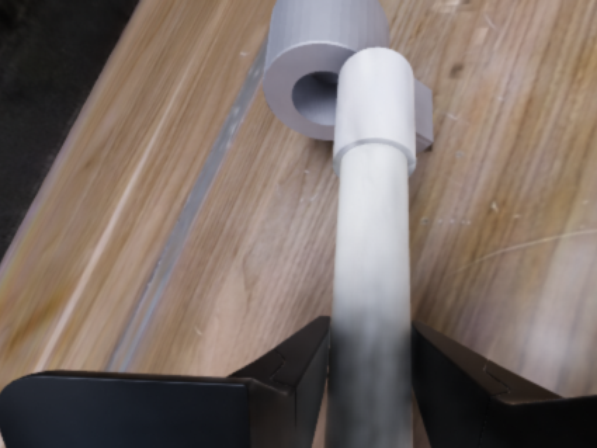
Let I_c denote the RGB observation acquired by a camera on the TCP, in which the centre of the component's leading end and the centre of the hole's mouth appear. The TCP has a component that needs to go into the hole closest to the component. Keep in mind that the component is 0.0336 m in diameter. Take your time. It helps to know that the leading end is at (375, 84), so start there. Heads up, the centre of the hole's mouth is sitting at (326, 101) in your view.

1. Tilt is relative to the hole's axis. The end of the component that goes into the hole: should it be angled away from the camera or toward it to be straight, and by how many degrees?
Toward the camera, 4°
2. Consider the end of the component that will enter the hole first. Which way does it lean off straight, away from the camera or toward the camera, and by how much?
Away from the camera, 4°
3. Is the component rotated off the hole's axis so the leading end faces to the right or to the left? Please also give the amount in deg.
0°
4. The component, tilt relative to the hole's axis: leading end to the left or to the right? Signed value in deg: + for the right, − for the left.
0
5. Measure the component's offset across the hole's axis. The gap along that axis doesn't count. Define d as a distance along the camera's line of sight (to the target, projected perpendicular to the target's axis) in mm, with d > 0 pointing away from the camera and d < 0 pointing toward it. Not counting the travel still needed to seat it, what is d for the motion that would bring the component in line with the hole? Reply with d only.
15.9
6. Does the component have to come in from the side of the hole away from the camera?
No
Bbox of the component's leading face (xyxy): [338, 47, 413, 113]
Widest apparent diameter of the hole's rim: 70 px
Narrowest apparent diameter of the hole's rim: 53 px
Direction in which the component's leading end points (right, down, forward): [0.04, -0.95, 0.31]
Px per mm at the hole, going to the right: 2.0
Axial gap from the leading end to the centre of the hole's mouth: 3.8 mm
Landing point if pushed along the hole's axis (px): (375, 77)
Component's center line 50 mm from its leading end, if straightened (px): (373, 184)
